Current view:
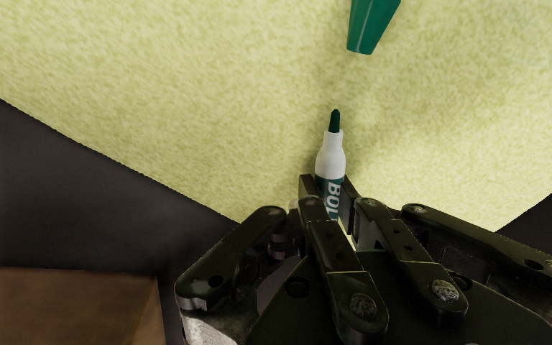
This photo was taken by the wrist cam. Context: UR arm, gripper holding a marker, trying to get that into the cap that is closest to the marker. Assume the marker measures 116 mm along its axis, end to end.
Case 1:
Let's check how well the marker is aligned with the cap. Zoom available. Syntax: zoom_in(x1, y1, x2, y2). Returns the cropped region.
zoom_in(280, 20, 440, 180)
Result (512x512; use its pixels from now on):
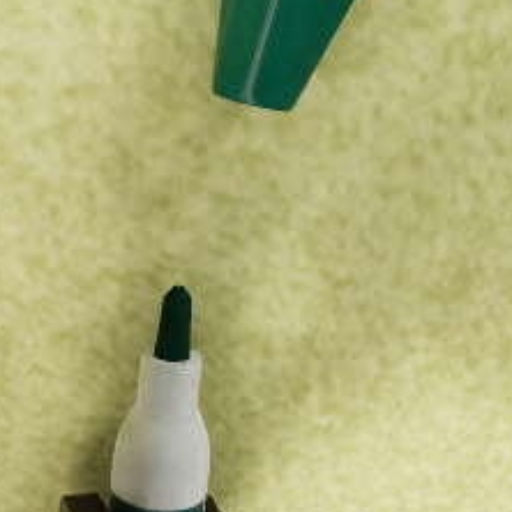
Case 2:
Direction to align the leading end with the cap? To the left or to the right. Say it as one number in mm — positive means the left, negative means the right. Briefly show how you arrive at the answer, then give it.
Leading end at [178, 286], cap at [250, 102]
Gap along the axis ≈ 28.5 mm
Pushed straight in, it lands at [237, 100]
Its miss has a component of 13.8 px to the left
Scale that way ≈ 6.87 px/mm
Offset = 13.8 / 6.87 = 2.0 mm
Answer: -2.0
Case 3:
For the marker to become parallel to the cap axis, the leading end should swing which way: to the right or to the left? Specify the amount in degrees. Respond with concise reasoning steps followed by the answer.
Leading end at [178, 286]
30 mm back along its center line: [161, 451]
If it were straight, that would be at [129, 443]
The difference has a component of 33.0 px to the right
At about 5.58 px/mm, that's 33.0 / 5.58 = 5.9 mm
Its back end leans asin(5.9 / 30) = 11° that way, so its leading end points to the left
Answer: right, 11°
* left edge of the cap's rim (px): [214, 93]
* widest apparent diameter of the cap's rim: 75 px
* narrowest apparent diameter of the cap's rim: 6 px
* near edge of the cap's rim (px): [250, 105]
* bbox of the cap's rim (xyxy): [214, 93, 287, 111]
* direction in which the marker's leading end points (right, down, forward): [0.00, -0.88, -0.47]
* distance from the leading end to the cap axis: 3.0 mm
